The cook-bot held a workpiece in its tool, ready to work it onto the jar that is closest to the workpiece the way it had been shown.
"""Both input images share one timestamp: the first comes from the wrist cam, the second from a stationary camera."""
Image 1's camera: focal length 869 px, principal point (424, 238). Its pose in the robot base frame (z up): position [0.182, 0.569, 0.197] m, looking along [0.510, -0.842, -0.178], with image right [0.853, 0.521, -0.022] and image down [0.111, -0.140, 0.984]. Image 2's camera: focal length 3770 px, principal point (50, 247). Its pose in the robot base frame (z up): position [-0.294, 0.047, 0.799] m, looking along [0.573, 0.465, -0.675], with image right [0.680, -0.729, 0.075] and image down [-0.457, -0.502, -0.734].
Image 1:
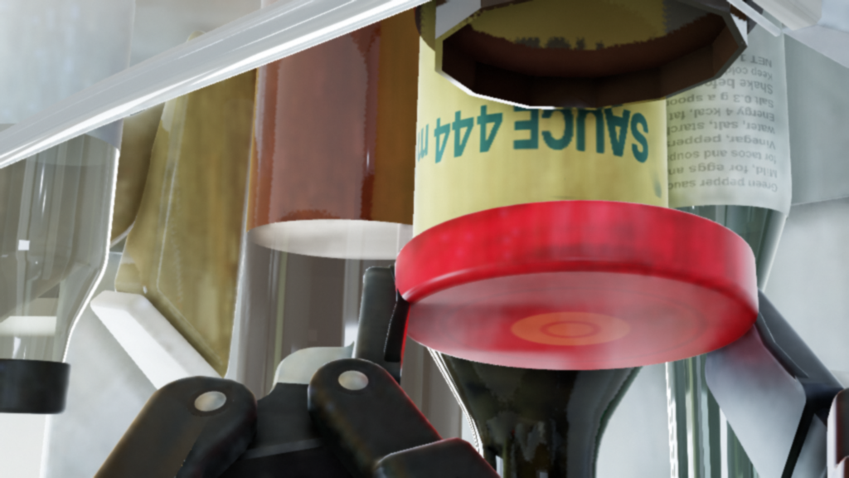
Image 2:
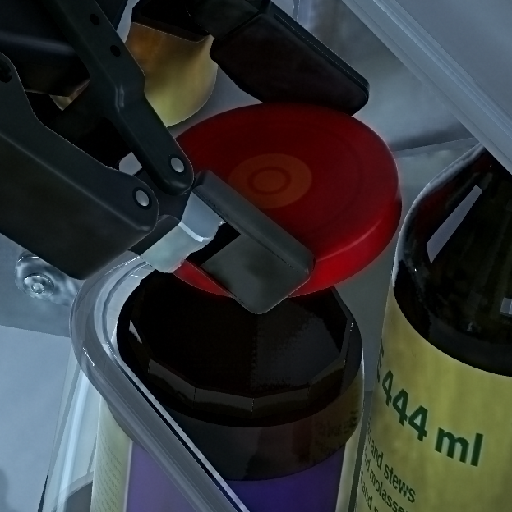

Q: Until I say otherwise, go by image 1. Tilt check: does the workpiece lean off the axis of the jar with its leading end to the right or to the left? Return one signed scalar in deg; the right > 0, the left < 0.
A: -0.8
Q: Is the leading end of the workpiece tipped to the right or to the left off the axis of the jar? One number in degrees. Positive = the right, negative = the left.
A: -0.8
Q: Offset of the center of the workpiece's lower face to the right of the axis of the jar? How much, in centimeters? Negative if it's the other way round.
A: -0.30
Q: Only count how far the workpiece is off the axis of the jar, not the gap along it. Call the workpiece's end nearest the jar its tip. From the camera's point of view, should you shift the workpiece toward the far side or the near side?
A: The near side
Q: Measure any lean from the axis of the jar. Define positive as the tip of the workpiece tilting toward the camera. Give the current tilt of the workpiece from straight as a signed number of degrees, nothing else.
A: -11.9
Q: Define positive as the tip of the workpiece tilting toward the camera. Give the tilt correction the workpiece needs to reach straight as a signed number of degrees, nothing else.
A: 11.9
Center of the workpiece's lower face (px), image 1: (569, 271)
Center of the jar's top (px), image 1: (583, 60)
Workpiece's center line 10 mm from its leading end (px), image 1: (570, 324)
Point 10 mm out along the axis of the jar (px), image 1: (584, 112)
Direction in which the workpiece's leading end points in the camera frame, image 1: [0.04, -0.93, 0.38]
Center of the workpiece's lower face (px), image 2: (273, 214)
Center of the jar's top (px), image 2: (241, 318)
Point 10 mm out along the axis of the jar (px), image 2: (246, 290)
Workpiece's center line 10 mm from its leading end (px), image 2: (269, 183)
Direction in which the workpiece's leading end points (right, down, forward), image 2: [0.13, 0.74, 0.66]
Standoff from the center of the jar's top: 3.93 cm
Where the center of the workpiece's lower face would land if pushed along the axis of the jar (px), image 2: (255, 327)
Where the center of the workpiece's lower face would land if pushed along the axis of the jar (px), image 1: (567, 68)
